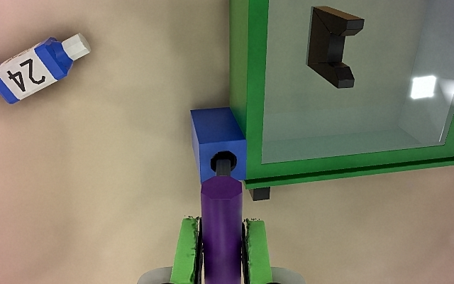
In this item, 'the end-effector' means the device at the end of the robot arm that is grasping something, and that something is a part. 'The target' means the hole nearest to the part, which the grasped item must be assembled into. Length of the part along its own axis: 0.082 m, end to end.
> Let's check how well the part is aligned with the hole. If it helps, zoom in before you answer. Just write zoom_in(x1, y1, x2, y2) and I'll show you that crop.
zoom_in(190, 120, 290, 220)
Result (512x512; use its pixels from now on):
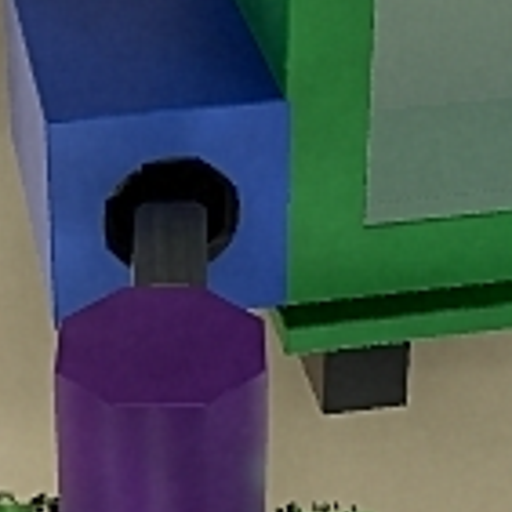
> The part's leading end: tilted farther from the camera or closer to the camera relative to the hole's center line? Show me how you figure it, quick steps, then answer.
Leading end at x=171, y=223
50 mm back along its center line: x=168, y=505
If it were straight, that would be at x=269, y=506
The difference has a component of 28.1 px closer to the camera
At about 8.44 px/mm, that's 28.1 / 8.44 = 3.3 mm
Its back end leans asin(3.3 / 50) = 4° that way, so its leading end points farther from the camera
So: Farther
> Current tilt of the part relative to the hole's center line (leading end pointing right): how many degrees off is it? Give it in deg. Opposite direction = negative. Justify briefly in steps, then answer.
Leading end at x=171, y=223
50 mm back along its center line: x=168, y=505
If it were straight, that would be at x=269, y=506
The difference has a component of 94.7 px left
At about 11.03 px/mm, that's 94.7 / 11.03 = 8.6 mm
Its back end leans asin(8.6 / 50) = 10° that way, so its leading end points right
So: +10
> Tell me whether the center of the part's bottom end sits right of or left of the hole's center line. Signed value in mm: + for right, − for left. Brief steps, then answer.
Leading end at x=171, y=223, hole at x=171, y=218
Gap along the axis ≈ 1.0 mm
Pushed straight in, it lands at x=169, y=219
Its miss has a component of 2.4 px left
Scale that way ≈ 8.75 px/mm
Offset = 2.4 / 8.75 = 0.3 mm
So: -0.3
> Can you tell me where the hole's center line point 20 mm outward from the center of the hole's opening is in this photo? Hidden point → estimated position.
x=205, y=315
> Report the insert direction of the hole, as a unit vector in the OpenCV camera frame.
[-0.19, -0.46, 0.87]
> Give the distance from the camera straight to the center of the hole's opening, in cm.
21.7 cm
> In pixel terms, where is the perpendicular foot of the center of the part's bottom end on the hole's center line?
x=173, y=222
